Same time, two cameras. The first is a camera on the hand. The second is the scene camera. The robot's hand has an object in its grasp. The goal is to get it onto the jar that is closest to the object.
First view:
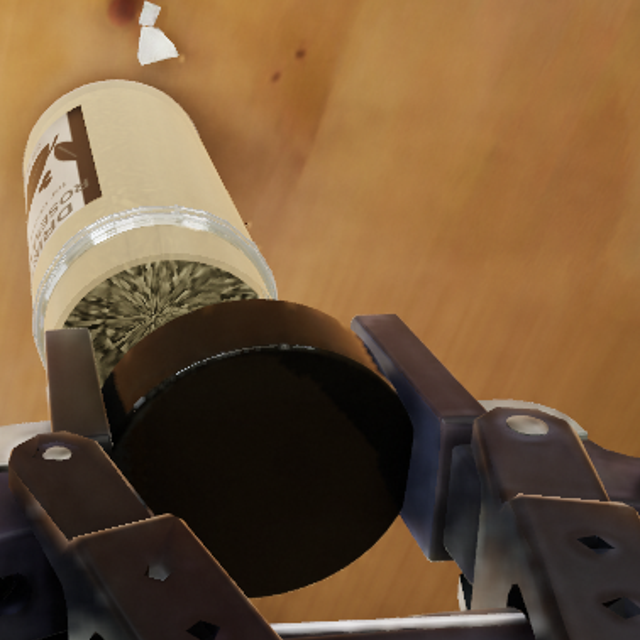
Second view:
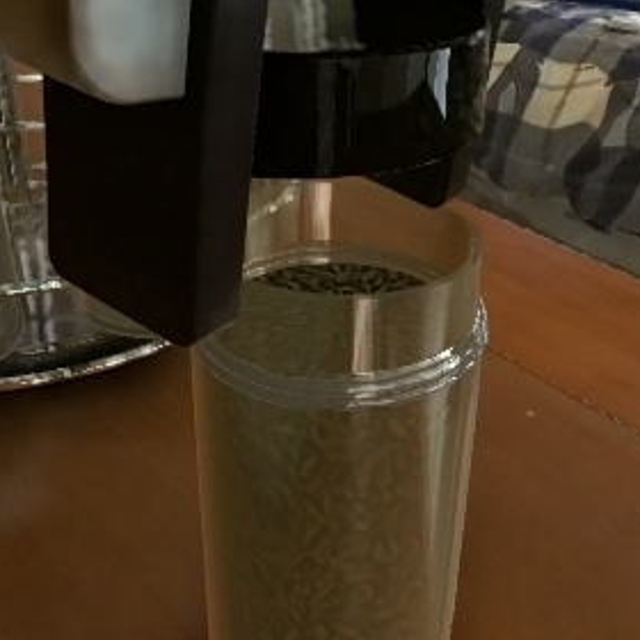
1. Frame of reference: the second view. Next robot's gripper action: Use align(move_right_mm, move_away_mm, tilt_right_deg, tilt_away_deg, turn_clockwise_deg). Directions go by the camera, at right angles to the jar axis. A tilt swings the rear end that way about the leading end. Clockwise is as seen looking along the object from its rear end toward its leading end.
align(5.5, 5.9, 1, 0, 0)
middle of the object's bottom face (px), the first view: [238, 428]
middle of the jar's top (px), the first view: [166, 360]
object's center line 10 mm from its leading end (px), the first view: [255, 471]
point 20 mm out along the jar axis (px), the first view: [187, 433]
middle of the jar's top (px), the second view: [342, 231]
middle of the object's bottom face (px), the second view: [300, 114]
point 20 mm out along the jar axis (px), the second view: [345, 89]
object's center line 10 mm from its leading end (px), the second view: [298, 31]
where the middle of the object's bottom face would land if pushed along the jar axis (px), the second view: [300, 248]
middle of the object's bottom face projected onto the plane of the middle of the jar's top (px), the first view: [215, 362]
